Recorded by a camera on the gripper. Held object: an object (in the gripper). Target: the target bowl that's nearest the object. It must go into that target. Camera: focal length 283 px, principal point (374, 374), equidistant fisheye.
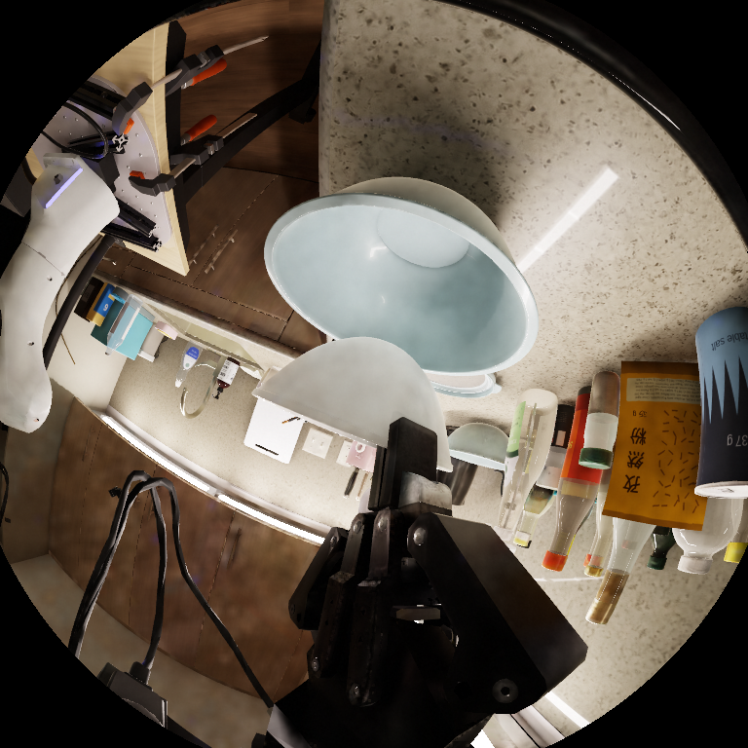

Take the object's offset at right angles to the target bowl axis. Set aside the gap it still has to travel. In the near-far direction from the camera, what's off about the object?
It's too far from the camera.
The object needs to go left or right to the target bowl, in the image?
Left
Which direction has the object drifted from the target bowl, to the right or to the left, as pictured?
It has drifted to the right.
